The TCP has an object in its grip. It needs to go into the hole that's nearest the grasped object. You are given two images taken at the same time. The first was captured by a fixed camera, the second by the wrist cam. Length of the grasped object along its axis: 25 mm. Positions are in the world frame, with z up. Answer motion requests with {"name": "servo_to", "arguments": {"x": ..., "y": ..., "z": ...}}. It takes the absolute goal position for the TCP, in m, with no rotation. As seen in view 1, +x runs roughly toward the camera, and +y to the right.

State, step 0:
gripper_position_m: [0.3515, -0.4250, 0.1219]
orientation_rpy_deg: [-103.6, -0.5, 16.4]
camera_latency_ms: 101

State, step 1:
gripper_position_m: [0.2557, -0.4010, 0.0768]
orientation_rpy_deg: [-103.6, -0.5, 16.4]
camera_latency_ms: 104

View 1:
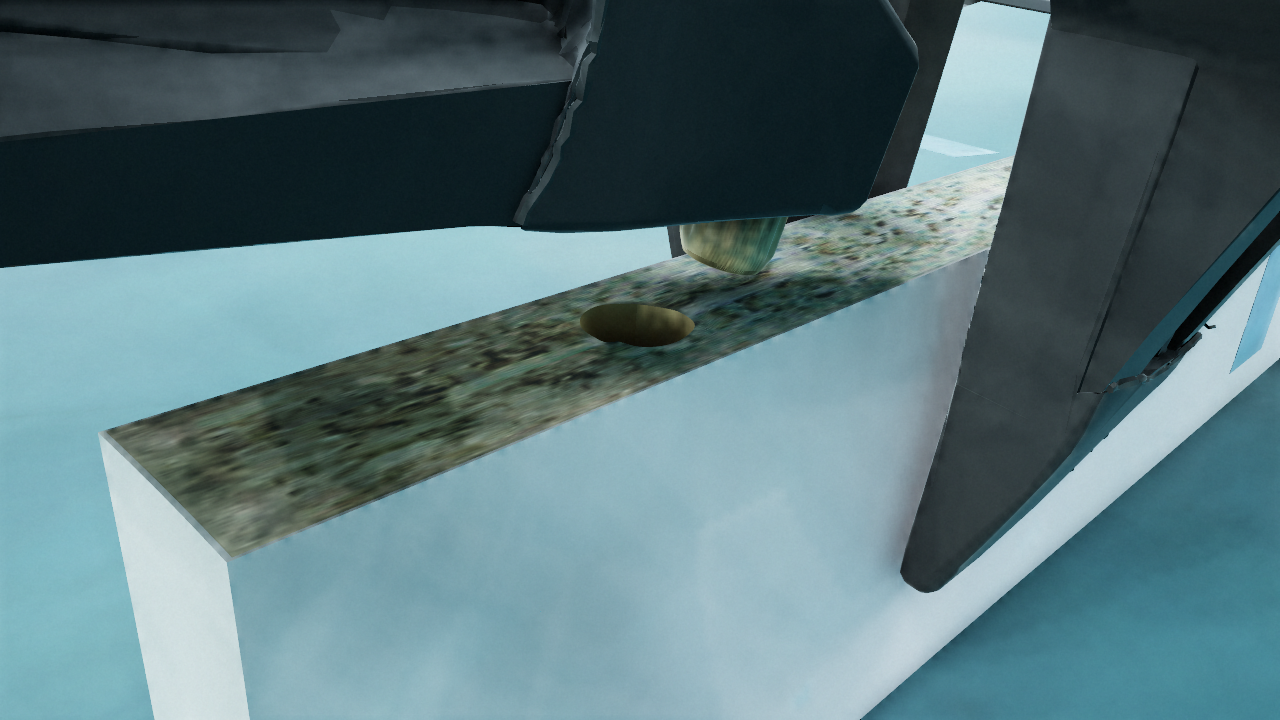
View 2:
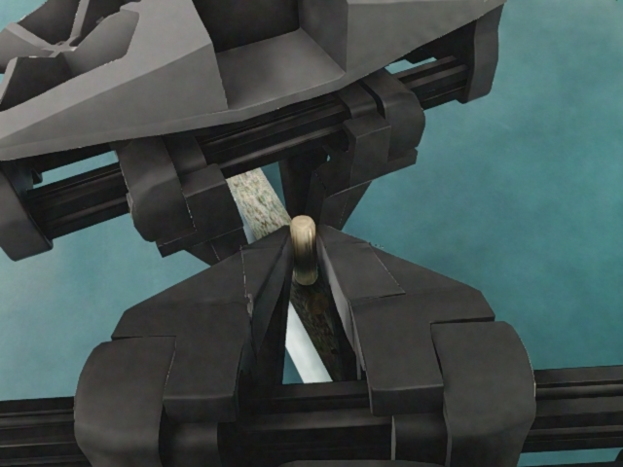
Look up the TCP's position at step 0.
[0.3515, -0.4250, 0.1219]
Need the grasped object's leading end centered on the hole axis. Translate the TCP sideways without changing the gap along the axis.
{"name": "servo_to", "arguments": {"x": 0.2609, "y": -0.4077, "z": 0.0768}}
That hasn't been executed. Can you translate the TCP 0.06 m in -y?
{"name": "servo_to", "arguments": {"x": 0.2557, "y": -0.4610, "z": 0.0768}}
